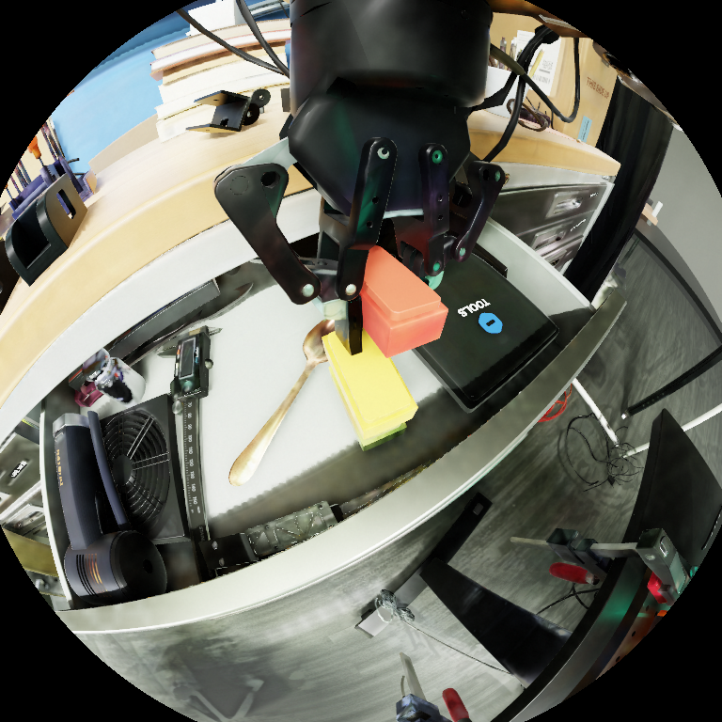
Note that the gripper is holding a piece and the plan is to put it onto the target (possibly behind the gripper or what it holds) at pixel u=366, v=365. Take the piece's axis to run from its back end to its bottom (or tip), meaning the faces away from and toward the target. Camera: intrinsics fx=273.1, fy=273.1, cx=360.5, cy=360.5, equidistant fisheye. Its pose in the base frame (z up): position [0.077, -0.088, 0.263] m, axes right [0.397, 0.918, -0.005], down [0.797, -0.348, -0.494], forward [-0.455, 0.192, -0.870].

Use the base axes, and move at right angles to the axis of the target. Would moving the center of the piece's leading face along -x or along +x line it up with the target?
+x

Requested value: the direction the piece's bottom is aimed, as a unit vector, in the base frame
[0.16, -0.11, -0.98]

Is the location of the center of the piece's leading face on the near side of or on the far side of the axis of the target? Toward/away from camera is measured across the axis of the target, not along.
far side

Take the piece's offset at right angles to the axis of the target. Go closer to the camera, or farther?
Closer.

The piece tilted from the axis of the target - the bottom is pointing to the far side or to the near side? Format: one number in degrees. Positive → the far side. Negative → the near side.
-11

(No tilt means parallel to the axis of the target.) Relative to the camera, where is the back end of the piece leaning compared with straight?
Away from the camera

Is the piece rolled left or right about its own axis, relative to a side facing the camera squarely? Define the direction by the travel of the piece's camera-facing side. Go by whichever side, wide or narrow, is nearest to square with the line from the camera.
right

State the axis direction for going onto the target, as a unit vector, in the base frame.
[0.00, 0.00, -1.00]

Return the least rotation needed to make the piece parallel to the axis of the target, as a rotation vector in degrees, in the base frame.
[6, 9, 0]

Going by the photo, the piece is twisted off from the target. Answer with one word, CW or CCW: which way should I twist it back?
CW

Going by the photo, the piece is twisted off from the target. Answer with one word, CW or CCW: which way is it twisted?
CCW
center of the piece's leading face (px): [381, 309]
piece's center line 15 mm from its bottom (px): [383, 286]
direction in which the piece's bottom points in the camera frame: [-0.04, 0.65, 0.76]
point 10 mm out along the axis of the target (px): [367, 356]
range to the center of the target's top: 14.8 cm
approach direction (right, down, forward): [0.01, 0.49, 0.87]
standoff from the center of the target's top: 16.8 mm
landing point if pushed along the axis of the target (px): [379, 327]
